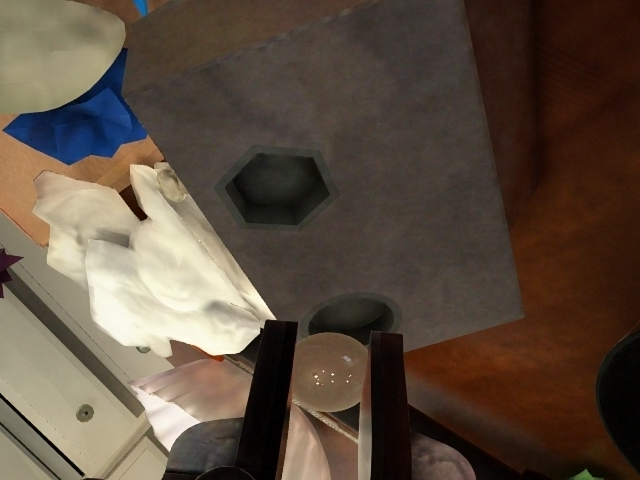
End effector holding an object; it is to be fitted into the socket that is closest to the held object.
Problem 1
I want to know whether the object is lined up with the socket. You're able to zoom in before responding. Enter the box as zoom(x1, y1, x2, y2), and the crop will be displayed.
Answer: zoom(190, 200, 450, 460)
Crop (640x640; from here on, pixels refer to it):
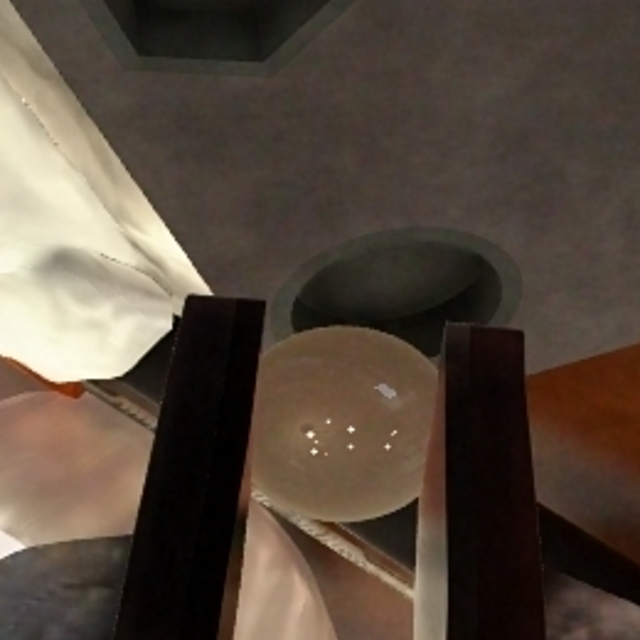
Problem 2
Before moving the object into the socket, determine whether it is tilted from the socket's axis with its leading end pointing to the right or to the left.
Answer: Right
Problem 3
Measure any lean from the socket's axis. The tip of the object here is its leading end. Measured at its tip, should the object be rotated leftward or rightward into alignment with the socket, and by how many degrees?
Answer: Leftward, 7.2°
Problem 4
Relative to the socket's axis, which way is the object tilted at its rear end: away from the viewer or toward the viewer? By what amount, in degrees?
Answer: 16.9 degrees toward
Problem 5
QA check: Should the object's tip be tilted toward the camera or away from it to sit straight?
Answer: The tip should be tilted 16.9° toward the camera.
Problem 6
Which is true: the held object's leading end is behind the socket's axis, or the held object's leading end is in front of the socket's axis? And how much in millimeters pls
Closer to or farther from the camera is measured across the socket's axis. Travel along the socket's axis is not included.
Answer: 11.3 mm in front
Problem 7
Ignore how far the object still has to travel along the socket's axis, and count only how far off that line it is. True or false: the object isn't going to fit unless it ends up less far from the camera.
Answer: False
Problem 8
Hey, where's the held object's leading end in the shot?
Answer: x=344, y=393
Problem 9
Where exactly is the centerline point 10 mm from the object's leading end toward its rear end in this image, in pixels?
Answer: x=340, y=471
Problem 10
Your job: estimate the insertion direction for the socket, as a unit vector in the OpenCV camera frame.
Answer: [-0.12, -0.72, 0.68]
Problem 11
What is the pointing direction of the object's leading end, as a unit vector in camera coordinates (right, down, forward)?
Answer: [0.05, -0.51, 0.86]
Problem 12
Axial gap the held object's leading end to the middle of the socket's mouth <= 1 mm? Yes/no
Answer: No
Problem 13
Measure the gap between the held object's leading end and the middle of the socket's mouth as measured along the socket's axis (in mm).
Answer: 16.5
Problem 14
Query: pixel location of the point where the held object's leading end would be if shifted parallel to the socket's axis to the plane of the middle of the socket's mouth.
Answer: x=322, y=249
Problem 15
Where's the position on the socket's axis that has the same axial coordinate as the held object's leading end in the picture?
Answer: x=422, y=446
